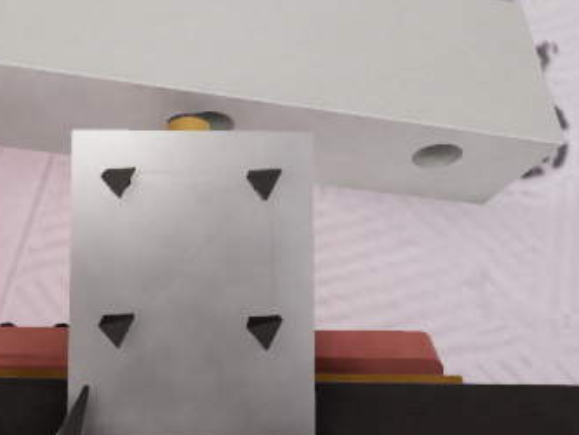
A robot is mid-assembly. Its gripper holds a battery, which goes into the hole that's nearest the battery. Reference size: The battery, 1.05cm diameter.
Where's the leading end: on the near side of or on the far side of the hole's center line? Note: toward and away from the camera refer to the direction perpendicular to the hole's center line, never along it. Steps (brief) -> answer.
Leading end at (187, 122), hole at (207, 125)
Gap along the axis ≈ 4.8 mm
Pushed straight in, it lands at (187, 105)
Its miss has a component of 20.3 px to the near side
Scale that way ≈ 2.08 px/mm
Offset = 20.3 / 2.08 = 9.8 mm
Answer: Near side
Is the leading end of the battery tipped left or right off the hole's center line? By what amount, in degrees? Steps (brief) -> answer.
Leading end at (187, 122)
10 mm back along its center line: (188, 160)
If it were straight, that would be at (188, 159)
The difference has a component of 0.7 px left
At about 4.23 px/mm, that's 0.7 / 4.23 = 0.2 mm
Its back end leans asin(0.2 / 10) = 1° that way, so its leading end points right
Answer: Right, 1°
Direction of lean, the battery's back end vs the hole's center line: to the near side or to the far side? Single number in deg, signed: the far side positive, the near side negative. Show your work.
Leading end at (187, 122)
10 mm back along its center line: (188, 160)
If it were straight, that would be at (188, 159)
The difference has a component of 0.9 px to the far side
At about 2.03 px/mm, that's 0.9 / 2.03 = 0.4 mm
Its back end leans asin(0.4 / 10) = 2° that way, so its leading end points to the near side
Answer: 2
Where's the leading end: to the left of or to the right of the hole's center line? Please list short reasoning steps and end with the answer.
Leading end at (187, 122), hole at (207, 125)
Gap along the axis ≈ 4.8 mm
Pushed straight in, it lands at (187, 105)
Its miss has a component of 19.7 px left
Scale that way ≈ 3.99 px/mm
Offset = 19.7 / 3.99 = 4.9 mm
Answer: Left
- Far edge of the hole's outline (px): (208, 139)
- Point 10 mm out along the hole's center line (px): (209, 160)
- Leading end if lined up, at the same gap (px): (208, 142)
